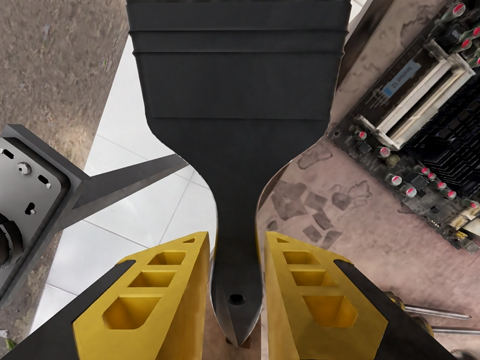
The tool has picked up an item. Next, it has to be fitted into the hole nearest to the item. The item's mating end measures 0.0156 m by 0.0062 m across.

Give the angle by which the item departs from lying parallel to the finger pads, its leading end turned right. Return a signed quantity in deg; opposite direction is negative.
-0.3

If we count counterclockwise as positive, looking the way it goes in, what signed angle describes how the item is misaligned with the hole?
4.3°

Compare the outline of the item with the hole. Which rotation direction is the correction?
Clockwise

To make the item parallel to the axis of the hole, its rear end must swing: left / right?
right

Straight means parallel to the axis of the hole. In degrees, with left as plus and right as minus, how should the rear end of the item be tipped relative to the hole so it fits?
-8.6°

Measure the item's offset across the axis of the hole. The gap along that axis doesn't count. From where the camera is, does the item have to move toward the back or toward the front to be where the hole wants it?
back

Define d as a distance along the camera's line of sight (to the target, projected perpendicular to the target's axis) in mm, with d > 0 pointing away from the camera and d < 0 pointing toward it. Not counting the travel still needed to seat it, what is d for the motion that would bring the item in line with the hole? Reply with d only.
4.6

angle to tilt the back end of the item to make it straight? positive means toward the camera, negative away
-14.2°

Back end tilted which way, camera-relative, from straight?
Toward the camera.

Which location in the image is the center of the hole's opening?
[239, 339]

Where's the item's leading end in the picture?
[236, 343]

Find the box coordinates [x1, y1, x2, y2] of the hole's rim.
[224, 329, 252, 350]

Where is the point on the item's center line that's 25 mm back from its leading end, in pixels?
[236, 321]

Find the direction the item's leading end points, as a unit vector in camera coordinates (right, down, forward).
[-0.01, 0.90, 0.43]

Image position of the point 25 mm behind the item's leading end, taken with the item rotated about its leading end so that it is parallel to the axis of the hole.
[245, 315]

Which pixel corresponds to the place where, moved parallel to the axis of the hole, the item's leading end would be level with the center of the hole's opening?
[236, 345]
